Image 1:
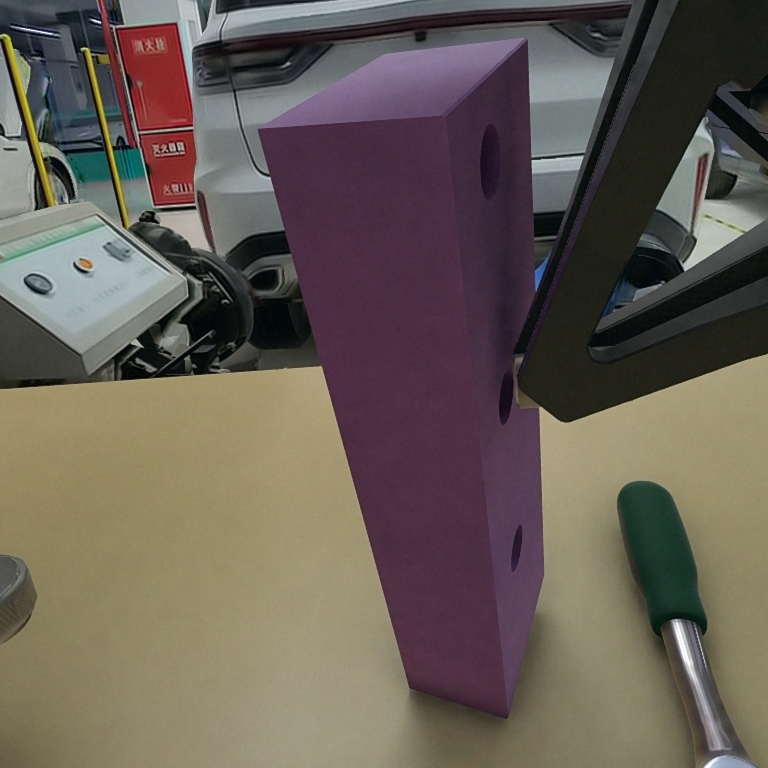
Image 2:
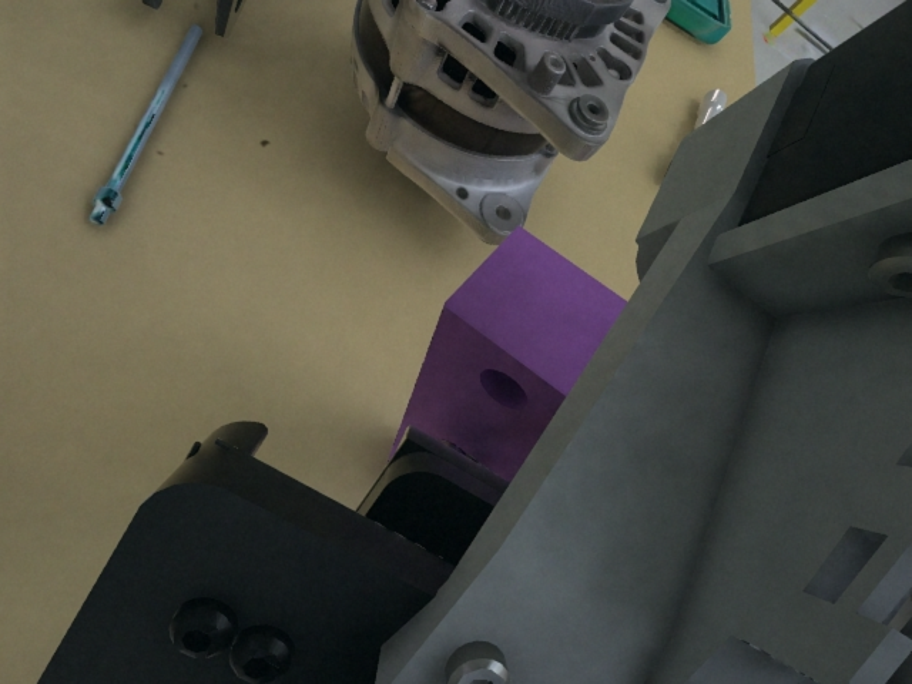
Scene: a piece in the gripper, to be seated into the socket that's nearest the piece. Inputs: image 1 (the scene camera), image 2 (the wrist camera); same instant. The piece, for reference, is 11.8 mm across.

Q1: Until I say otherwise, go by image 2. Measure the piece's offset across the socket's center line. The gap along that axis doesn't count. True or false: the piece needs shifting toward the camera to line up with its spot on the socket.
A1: False
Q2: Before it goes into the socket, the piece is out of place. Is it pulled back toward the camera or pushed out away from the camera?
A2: Pulled back
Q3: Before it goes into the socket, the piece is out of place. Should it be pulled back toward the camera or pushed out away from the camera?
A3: Pushed out
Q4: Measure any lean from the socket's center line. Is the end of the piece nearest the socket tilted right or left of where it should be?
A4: left
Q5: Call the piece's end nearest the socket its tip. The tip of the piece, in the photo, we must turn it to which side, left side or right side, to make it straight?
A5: right
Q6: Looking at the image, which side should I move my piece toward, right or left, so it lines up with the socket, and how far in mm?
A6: Right, 3.2 mm
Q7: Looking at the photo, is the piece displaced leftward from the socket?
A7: Yes
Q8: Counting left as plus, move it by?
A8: -3.2 mm
